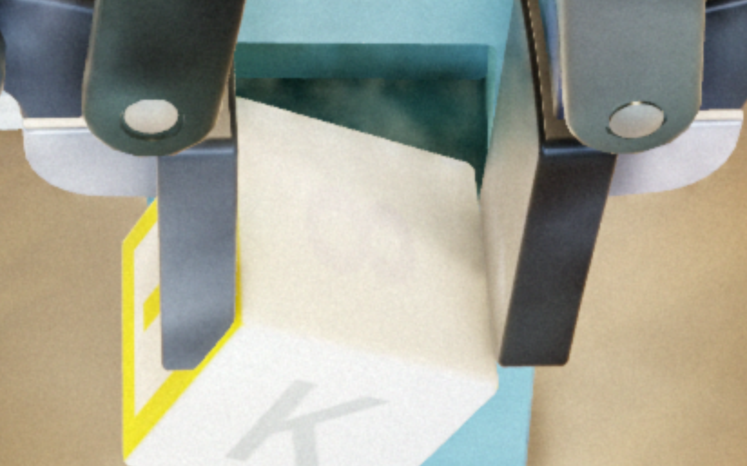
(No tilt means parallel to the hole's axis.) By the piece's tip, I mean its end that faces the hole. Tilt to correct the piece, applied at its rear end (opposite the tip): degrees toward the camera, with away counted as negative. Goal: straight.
-3°
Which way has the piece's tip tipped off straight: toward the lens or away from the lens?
Away from the lens, by 3°.
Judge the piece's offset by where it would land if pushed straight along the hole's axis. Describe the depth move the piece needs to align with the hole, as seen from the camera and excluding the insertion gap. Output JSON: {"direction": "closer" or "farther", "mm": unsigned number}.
{"direction": "closer", "mm": 8.9}
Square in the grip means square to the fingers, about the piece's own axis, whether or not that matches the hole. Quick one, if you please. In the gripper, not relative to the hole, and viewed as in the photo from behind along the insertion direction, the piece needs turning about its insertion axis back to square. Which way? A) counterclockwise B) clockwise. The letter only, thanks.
A
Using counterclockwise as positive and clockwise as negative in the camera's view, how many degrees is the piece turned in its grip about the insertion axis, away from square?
-25°
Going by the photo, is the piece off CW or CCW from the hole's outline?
It's off 29° CW.
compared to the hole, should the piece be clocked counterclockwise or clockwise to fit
counterclockwise
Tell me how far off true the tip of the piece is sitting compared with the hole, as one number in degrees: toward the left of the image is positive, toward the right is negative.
5°
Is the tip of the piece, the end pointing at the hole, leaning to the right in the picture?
No
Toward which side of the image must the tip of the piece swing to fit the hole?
Right
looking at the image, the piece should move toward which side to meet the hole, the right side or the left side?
the right side
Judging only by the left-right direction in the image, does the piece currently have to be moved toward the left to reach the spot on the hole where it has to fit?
No
